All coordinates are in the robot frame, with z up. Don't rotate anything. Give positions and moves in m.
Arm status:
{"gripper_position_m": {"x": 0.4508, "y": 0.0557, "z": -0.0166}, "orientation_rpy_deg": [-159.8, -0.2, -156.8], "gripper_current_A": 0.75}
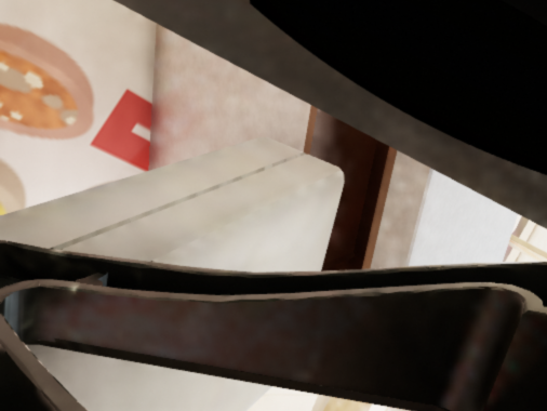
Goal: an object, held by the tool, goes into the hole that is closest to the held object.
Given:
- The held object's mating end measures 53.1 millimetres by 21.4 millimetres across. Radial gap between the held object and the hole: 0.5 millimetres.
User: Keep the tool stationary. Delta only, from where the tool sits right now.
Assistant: {"x": 0.0000, "y": 0.0000, "z": 0.0000}
